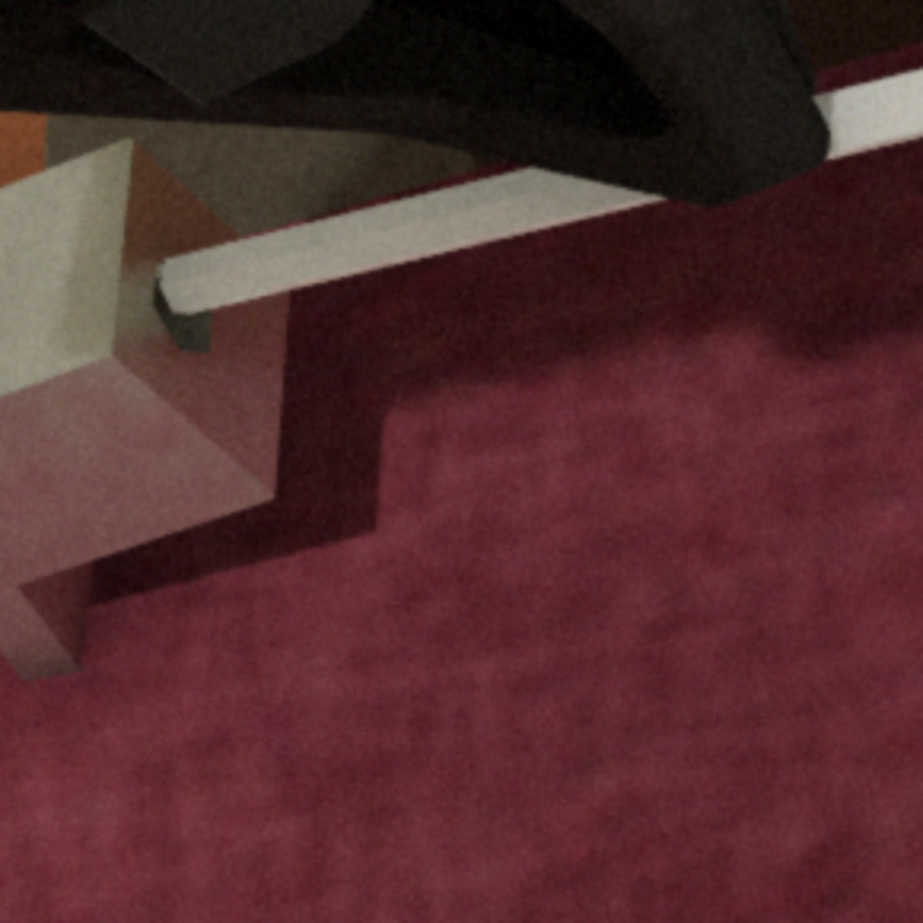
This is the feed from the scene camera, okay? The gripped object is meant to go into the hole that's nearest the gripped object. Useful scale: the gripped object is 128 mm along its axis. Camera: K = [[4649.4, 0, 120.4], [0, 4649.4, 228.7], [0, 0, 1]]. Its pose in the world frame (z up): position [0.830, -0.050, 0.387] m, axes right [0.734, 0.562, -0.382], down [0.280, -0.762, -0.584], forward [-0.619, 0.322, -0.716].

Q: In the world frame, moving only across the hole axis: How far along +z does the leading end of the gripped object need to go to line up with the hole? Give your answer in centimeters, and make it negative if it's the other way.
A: -0.31
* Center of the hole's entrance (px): [183, 308]

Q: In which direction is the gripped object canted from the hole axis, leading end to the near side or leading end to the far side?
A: Far side

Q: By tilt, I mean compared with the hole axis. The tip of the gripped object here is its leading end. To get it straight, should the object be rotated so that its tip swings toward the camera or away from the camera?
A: Toward the camera

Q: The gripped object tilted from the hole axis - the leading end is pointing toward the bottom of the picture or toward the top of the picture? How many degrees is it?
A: Up, 5 deg

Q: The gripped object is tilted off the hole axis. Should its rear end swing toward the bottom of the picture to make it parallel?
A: No

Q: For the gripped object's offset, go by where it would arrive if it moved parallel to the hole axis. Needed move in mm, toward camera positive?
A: -2.3 mm
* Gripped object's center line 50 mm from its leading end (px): [612, 179]
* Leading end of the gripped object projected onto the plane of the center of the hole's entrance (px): [164, 291]
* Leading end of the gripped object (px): [178, 286]
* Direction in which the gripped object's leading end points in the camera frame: [-0.79, 0.20, 0.57]
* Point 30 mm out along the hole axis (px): [436, 215]
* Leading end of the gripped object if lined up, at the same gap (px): [196, 303]

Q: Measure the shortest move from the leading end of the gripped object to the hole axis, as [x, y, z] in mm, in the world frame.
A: [0.7, 0.4, -3.1]
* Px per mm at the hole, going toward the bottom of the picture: 10.1

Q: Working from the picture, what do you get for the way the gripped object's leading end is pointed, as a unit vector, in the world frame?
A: [-0.88, -0.42, -0.23]
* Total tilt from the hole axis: 7 deg
